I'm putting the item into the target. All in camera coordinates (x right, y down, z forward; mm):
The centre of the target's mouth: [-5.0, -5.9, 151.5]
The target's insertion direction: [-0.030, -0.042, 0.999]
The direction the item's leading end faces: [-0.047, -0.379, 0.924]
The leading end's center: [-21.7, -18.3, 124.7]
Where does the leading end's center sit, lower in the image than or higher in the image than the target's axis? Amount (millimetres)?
Higher, 13.5 mm

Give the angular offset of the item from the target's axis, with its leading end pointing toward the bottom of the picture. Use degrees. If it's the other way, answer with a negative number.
-20

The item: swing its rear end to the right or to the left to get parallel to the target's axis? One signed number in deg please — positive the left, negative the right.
1

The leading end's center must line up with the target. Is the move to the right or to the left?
Right
